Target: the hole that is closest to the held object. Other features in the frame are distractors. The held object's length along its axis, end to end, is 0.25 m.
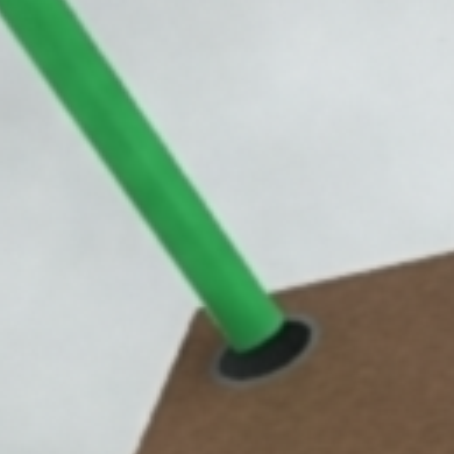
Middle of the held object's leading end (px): (259,334)
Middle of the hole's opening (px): (264,349)
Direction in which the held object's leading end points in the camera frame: [0.57, 0.75, 0.32]
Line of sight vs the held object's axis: 74°
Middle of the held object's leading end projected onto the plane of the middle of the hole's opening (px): (265,348)
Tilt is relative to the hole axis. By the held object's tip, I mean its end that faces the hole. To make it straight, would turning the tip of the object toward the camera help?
No
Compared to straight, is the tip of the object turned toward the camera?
Yes
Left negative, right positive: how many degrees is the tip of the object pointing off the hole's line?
10°
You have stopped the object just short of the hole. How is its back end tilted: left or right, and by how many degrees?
Left, 10°
